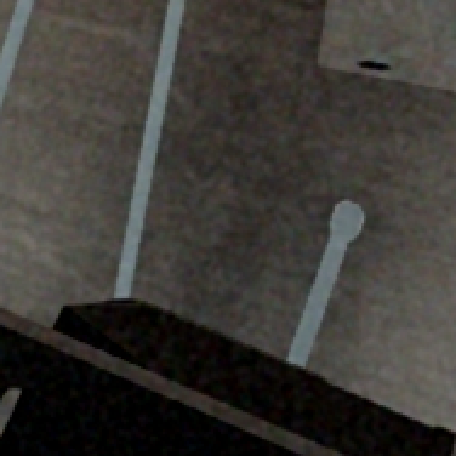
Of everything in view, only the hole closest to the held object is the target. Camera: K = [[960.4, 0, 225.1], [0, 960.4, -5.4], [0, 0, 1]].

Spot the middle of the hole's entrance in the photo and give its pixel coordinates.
[373, 65]
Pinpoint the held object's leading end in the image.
[353, 203]
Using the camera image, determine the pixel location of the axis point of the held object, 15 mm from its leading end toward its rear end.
[319, 300]
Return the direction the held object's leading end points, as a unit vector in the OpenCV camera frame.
[0.37, -0.87, 0.32]
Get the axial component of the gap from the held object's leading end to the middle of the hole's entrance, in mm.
19.9
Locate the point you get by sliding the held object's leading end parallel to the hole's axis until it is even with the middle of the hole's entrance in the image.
[371, 75]
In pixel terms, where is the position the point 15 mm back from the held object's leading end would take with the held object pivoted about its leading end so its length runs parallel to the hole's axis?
[338, 306]
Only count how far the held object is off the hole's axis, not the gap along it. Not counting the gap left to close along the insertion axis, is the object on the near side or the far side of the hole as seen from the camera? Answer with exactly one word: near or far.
far
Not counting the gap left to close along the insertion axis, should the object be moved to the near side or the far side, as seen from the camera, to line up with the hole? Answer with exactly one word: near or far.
near
